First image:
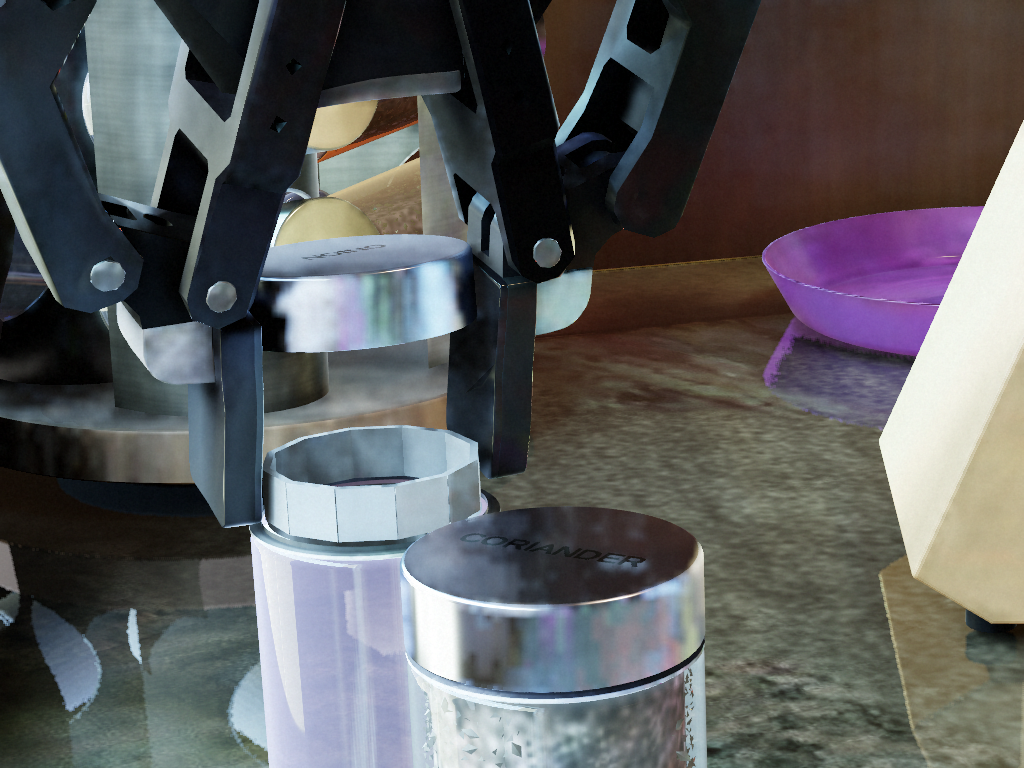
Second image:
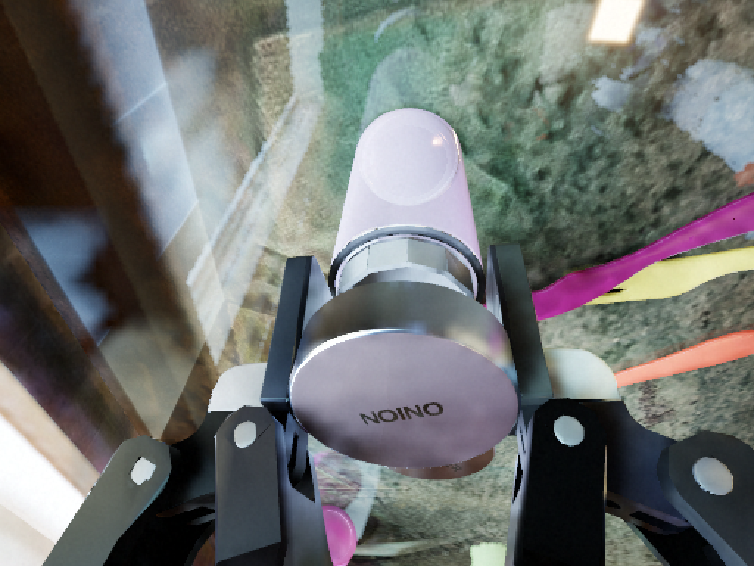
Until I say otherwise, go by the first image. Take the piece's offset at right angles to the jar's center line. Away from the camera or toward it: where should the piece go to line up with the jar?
Toward it

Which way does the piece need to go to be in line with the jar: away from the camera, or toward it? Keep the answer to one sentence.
It needs to go toward the camera.

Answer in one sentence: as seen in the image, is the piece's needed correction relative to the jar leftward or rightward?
Its needed correction is rightward.

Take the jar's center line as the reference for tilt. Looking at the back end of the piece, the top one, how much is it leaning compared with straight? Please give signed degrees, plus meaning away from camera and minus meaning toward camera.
+2.6°

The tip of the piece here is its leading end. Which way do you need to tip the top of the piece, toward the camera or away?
toward

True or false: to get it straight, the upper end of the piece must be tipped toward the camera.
True
